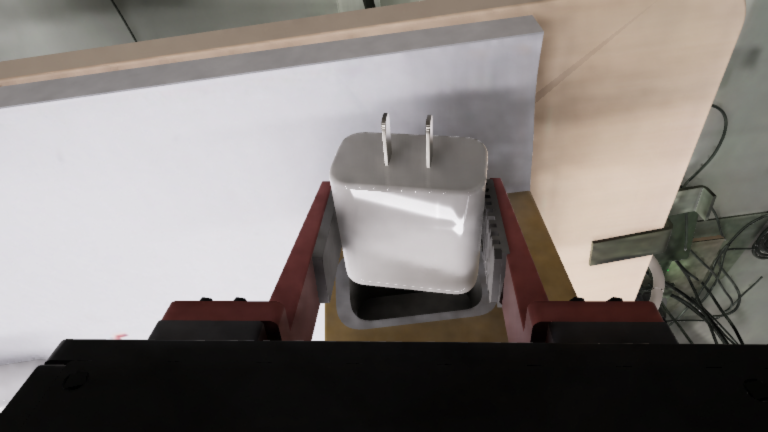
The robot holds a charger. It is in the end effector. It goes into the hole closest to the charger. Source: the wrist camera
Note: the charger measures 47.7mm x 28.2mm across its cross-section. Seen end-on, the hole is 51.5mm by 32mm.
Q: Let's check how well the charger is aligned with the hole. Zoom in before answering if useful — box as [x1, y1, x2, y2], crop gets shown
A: [220, 20, 620, 420]
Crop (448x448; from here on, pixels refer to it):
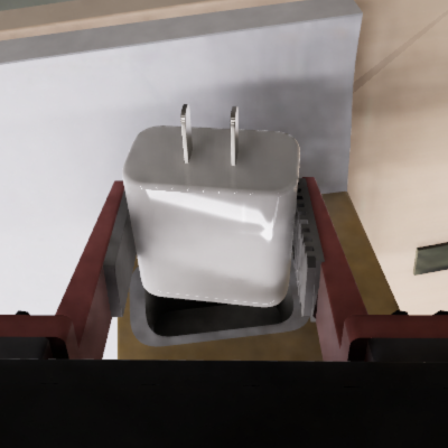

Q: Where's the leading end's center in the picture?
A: (216, 272)

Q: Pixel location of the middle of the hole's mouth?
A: (217, 293)

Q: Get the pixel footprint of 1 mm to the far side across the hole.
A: 2.2

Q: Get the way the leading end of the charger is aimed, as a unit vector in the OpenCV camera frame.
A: [0.07, 0.72, 0.69]

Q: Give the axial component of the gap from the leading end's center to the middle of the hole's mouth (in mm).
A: 15.5

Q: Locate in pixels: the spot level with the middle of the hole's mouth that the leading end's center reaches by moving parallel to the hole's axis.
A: (218, 301)

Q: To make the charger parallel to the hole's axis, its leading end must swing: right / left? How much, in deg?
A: 0°

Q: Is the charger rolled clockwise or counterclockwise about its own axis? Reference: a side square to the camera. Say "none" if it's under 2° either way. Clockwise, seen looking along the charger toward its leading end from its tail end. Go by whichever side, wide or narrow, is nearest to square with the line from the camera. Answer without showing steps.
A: clockwise

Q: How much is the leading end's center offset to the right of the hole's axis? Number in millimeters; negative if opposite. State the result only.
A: +0.2

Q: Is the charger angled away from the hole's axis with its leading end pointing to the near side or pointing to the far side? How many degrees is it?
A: 0°

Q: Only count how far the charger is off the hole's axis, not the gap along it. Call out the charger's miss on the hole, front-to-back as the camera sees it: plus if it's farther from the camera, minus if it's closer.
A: -3.5 mm

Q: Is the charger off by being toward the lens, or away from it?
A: Toward the lens, 3.5 mm.

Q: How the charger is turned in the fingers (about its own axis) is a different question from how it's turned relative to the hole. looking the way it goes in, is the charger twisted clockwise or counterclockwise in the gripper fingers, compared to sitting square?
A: clockwise

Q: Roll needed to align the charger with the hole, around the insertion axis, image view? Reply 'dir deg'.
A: ccw 15

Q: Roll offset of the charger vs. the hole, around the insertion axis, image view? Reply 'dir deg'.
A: cw 15
